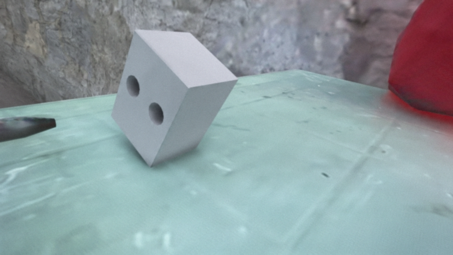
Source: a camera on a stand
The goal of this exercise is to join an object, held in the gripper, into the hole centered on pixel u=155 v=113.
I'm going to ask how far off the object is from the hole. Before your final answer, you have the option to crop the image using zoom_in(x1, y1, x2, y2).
zoom_in(0, 0, 210, 210)
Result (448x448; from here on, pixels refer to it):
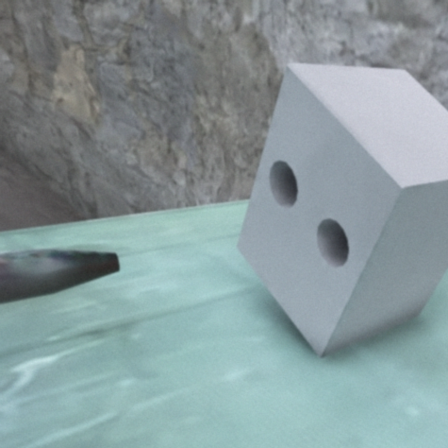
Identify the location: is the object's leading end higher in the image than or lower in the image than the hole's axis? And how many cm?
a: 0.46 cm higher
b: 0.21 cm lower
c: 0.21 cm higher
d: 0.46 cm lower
a
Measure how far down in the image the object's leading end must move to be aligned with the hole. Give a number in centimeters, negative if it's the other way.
0.46
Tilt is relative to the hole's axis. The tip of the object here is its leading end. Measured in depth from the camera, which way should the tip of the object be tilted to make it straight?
Away from the camera
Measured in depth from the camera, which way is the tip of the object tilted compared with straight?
Toward the camera
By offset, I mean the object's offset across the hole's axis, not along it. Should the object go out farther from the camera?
No
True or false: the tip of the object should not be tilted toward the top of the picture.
False
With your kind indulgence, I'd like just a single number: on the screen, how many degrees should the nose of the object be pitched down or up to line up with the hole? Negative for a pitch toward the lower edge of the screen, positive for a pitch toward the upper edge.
+5°
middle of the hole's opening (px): x=332, y=243
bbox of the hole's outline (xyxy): [316, 218, 348, 267]
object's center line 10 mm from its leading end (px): x=29, y=273
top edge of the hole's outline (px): x=326, y=218
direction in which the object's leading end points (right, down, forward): [0.69, -0.17, 0.71]
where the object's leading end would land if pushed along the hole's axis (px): x=304, y=224
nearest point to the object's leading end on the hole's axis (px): x=144, y=289
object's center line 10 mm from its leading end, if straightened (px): x=32, y=279
